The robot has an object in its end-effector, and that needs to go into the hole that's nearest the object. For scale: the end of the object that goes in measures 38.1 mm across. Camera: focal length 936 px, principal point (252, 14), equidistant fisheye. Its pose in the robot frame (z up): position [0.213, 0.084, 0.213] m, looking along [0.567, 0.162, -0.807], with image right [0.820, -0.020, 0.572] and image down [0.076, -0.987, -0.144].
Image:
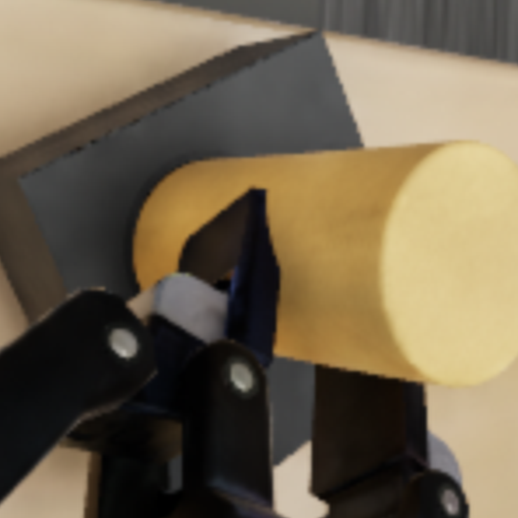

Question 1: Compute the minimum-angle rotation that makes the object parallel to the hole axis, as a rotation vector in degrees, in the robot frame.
[1, 0, 0]
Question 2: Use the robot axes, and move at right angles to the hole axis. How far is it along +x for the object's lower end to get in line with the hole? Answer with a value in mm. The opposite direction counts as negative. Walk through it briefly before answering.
Move toward the bottom of the picture ≈ -0.5 mm, along [-0.16, -0.99, 0.00]
Move to the far side ≈ 4.3 mm, along [0.99, -0.16, 0.00]
x: -0.5 × -0.16 + 4.3 × 0.99 = 4.3 mm
So: 4.3
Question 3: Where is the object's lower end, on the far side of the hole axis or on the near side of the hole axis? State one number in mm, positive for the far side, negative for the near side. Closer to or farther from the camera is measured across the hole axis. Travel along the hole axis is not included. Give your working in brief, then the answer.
Leading end at (210, 248), hole at (210, 246)
Gap along the axis ≈ 6.6 mm
Pushed straight in, it lands at (194, 246)
Its miss has a component of 16.5 px to the near side
Scale that way ≈ 3.87 px/mm
Offset = 16.5 / 3.87 = 4.3 mm
So: -4.3
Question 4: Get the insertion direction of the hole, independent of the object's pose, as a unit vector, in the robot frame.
[0.00, 0.00, -1.00]
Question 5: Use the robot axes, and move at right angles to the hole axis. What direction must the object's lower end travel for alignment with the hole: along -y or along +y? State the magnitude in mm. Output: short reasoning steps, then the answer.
Move toward the bottom of the picture ≈ -0.5 mm, along [-0.16, -0.99, 0.00]
Move to the far side ≈ 4.3 mm, along [0.99, -0.16, 0.00]
y: -0.5 × -0.99 + 4.3 × -0.16 = -0.2 mm
So: 0.2 mm -y
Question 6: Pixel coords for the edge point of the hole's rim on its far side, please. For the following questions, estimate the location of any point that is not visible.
(281, 254)
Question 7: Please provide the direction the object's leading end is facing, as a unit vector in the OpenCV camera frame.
[-0.57, 0.16, 0.80]
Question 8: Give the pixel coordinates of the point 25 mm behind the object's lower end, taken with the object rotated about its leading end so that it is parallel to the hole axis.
(281, 256)
